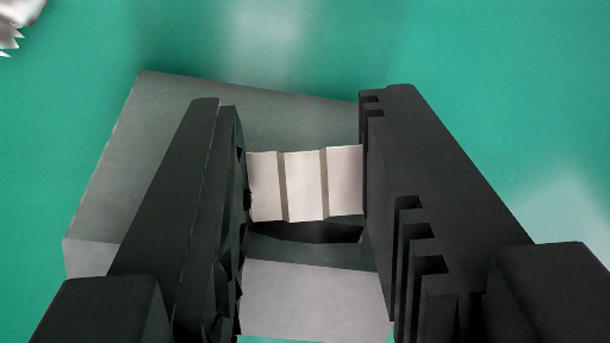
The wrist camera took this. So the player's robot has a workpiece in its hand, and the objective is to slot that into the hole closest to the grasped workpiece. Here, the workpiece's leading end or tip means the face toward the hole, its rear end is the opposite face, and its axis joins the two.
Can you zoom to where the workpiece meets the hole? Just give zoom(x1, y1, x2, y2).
zoom(160, 80, 400, 320)
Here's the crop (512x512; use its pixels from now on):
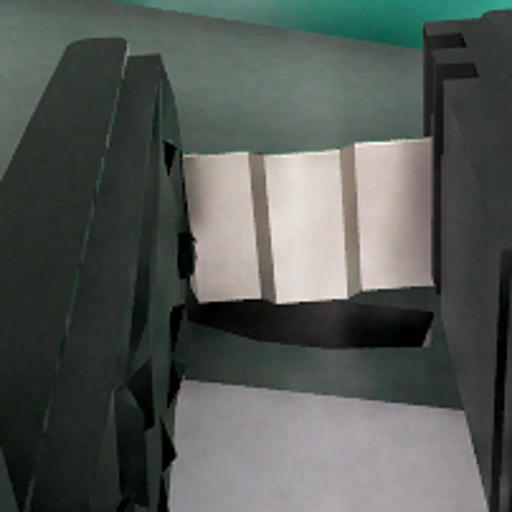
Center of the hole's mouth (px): [303, 320]
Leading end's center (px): [322, 289]
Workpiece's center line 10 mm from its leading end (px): [313, 146]
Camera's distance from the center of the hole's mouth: 7.5 cm
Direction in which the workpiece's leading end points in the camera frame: [0.06, 0.91, 0.40]
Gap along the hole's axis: 3.5 mm
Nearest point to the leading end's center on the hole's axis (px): [313, 284]
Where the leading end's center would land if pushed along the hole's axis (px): [312, 325]
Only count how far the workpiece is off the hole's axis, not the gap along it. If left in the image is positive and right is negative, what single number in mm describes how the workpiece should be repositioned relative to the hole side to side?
+0.6 mm
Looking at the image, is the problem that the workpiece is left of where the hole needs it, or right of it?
It's right of it.
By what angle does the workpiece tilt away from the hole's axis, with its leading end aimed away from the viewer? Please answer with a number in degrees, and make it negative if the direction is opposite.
-13.1
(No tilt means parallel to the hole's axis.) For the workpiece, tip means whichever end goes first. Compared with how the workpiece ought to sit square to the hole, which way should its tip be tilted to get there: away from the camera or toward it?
Away from the camera
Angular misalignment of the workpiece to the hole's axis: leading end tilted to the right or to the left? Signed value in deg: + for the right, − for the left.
17.1
